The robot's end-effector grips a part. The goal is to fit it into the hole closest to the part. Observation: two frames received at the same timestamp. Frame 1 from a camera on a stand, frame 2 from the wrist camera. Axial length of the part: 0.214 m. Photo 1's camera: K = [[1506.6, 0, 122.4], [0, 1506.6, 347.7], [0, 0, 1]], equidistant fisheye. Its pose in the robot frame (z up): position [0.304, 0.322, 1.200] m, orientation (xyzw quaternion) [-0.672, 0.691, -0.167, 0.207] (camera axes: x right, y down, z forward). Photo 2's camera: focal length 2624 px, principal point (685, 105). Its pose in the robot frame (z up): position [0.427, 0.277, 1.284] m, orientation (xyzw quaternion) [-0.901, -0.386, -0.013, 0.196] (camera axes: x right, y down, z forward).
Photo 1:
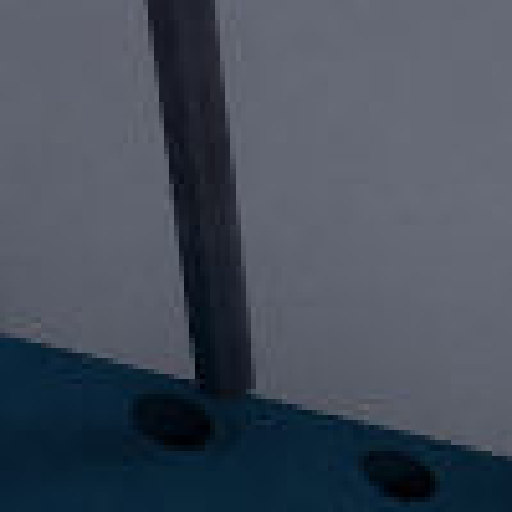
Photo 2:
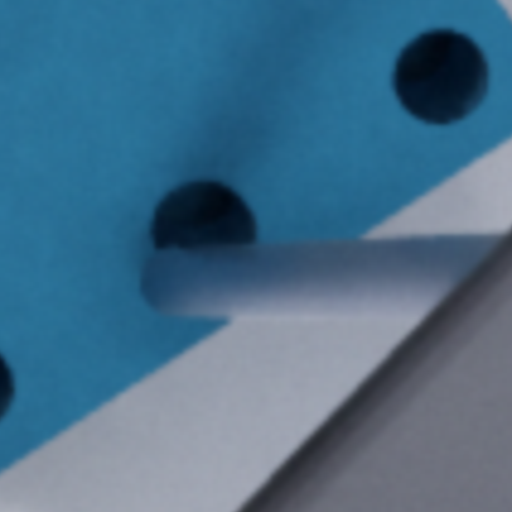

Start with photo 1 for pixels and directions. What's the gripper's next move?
Swing the part's tail end 20° to the right and 8° away from the viewer, pivoting on its leading end. Shift the part 4.0 mm to the left and 1.7 mm toward the viewer. Then guide it straight in.
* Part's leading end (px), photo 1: (226, 384)
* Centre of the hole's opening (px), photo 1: (172, 420)
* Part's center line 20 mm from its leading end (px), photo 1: (206, 217)
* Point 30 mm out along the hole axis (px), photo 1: (254, 164)
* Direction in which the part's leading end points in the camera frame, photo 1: [0.13, 0.79, 0.60]
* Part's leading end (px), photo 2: (173, 282)
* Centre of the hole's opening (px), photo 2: (204, 231)
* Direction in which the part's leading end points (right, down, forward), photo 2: [-0.48, 0.09, 0.88]
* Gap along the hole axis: 5.1 mm
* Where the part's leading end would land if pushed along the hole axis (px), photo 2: (170, 267)
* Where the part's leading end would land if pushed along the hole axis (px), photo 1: (212, 424)
